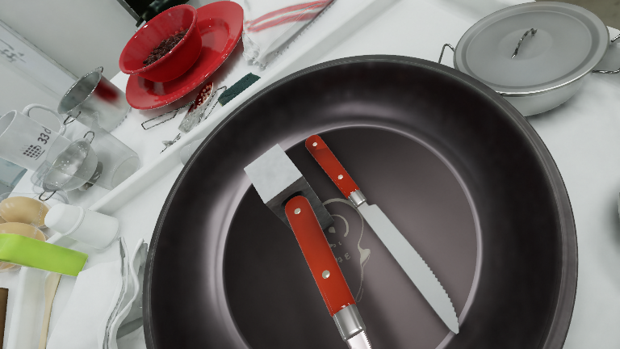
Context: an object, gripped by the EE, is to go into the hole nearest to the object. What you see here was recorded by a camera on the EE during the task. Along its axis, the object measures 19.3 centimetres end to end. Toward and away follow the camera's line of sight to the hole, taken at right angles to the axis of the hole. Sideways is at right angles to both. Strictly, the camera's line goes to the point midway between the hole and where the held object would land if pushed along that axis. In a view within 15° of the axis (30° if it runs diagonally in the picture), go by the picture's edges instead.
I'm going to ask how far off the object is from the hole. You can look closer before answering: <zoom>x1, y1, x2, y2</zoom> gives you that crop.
<zoom>270, 160, 380, 270</zoom>
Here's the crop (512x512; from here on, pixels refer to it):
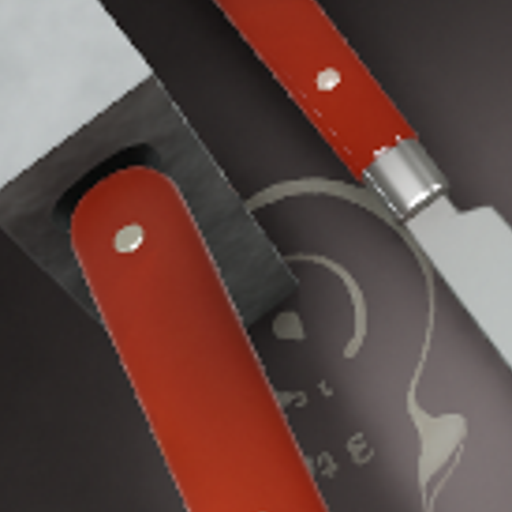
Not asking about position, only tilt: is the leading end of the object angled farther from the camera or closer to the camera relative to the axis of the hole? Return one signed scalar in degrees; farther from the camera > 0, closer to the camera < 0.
7
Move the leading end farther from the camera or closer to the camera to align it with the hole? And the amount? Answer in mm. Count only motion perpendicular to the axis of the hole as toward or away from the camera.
Farther, 3.7 mm
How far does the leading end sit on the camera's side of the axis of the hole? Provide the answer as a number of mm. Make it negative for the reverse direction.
3.7
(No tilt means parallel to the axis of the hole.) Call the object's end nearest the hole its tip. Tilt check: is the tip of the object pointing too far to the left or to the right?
right
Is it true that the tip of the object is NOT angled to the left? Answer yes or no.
yes
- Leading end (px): [110, 184]
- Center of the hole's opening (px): [105, 188]
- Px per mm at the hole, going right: 6.4
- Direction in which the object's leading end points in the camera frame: [-0.34, -0.60, 0.72]
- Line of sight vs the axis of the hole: 53 degrees
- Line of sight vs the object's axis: 46 degrees
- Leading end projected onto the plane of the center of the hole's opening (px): [102, 173]
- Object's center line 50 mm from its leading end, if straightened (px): [284, 435]
